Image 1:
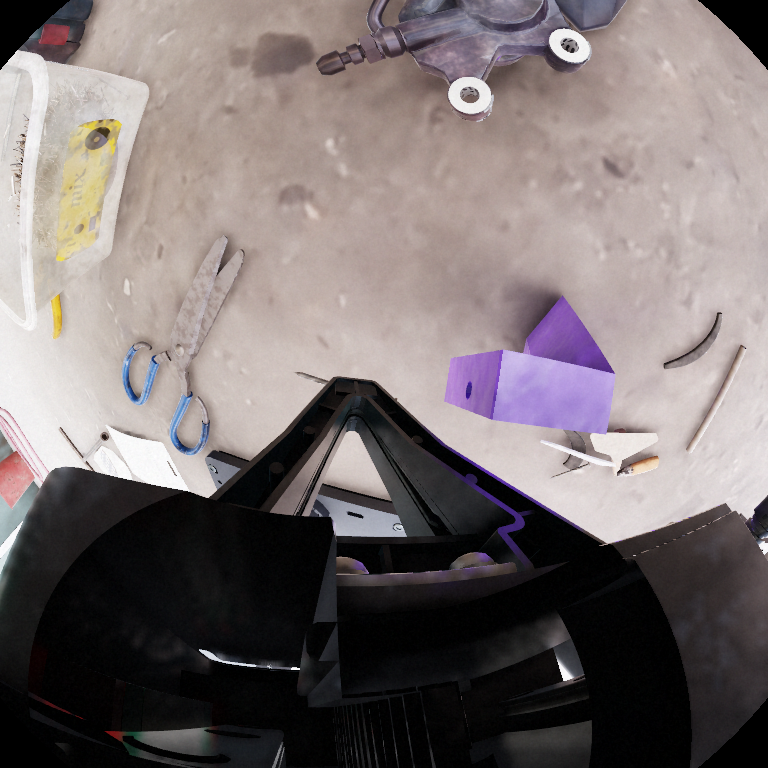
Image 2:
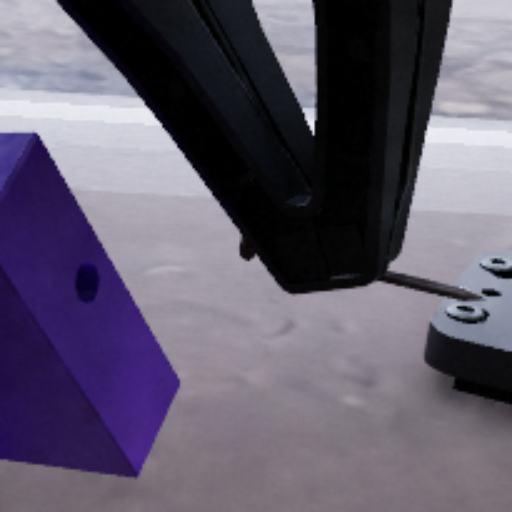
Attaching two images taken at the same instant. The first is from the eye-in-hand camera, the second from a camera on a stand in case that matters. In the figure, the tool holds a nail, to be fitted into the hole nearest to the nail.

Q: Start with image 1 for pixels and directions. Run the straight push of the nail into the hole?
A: No. Tilt the nail's back end 9° down in the image and 4° towards the camera, pivoting on its leading end. Shift the nail 0.78 cm up in the image. Then slide it straight in.

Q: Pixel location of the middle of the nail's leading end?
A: (395, 404)

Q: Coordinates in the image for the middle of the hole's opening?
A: (468, 390)

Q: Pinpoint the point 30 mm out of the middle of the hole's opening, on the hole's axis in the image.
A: (374, 375)

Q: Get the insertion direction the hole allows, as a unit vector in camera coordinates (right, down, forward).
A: [0.99, 0.15, 0.05]

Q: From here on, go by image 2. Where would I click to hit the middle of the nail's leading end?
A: (247, 244)

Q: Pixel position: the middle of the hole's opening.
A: (87, 282)

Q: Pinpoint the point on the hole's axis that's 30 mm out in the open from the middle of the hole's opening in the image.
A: (281, 292)

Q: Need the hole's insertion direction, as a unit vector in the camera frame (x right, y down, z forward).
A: [-0.84, -0.10, 0.54]

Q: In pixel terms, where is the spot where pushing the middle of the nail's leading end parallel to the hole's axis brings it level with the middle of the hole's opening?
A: (108, 239)

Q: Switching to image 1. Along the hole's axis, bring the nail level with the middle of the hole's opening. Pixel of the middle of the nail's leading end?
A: (464, 414)

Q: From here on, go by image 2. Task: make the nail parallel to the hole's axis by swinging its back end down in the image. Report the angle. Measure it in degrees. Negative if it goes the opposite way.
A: -10

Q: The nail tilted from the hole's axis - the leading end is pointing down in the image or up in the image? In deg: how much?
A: 10° up
